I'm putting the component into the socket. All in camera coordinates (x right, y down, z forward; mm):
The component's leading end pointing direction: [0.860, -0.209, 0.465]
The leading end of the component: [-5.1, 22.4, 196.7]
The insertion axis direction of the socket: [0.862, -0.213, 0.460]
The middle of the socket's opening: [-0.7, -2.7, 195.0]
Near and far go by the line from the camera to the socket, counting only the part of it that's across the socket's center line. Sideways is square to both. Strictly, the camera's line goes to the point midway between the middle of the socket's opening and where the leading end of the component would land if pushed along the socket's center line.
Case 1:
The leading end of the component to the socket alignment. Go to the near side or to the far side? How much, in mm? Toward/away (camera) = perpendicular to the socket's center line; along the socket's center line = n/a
7.4 mm to the near side
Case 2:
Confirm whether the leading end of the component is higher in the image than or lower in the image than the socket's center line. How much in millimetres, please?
23.0 mm lower
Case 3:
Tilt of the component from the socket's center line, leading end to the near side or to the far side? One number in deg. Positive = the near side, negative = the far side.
0
